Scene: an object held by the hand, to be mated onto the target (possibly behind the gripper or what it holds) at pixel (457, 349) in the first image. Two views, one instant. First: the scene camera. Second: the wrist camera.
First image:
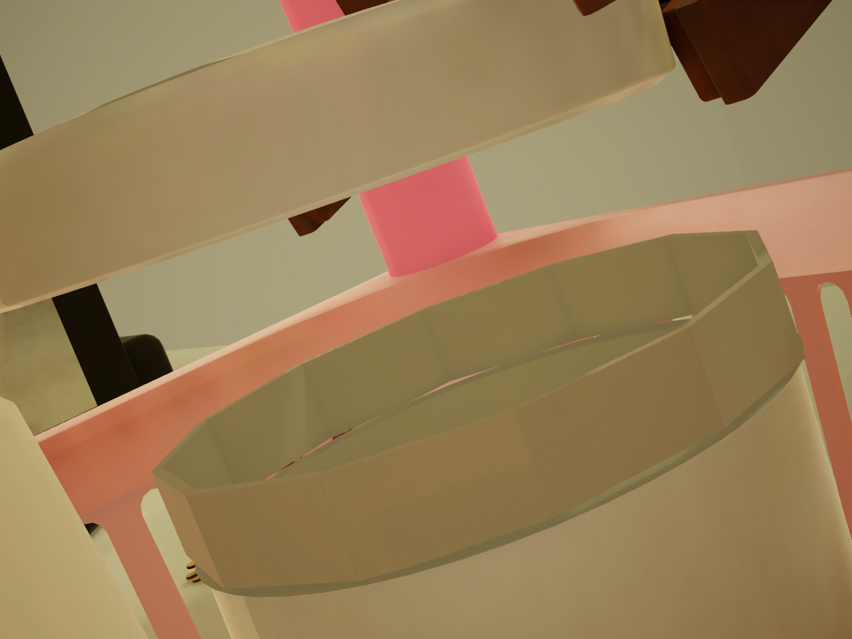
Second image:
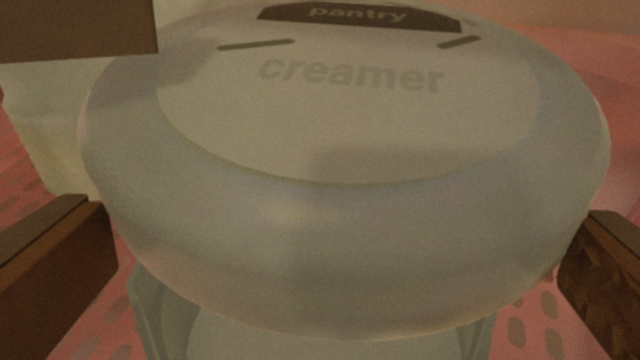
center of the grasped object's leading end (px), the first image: (328, 198)
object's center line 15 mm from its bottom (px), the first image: (286, 80)
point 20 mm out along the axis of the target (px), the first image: (400, 200)
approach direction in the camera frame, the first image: [0.35, 0.92, 0.16]
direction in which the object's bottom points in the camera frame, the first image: [0.33, 0.94, 0.12]
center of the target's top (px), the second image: (315, 245)
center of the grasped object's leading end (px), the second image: (340, 142)
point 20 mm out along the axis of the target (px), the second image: (314, 175)
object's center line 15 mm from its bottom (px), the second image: (342, 76)
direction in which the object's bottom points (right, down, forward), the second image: [0.00, 0.75, 0.66]
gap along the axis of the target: 23.5 mm
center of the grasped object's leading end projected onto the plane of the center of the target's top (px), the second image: (338, 225)
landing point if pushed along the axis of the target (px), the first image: (397, 374)
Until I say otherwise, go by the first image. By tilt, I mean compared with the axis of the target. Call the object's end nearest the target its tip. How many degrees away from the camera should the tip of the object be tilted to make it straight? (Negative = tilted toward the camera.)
2.6°
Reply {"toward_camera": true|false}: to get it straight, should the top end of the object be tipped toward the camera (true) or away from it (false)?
{"toward_camera": true}
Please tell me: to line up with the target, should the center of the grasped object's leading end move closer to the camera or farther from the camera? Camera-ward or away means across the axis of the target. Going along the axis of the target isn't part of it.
farther
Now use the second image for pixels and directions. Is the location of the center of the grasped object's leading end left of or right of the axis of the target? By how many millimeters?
right, 5.2 mm
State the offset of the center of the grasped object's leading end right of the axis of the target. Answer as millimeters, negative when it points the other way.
5.2
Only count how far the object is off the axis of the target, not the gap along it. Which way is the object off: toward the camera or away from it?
Away from the camera, 6.4 mm.
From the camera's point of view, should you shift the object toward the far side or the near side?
The near side
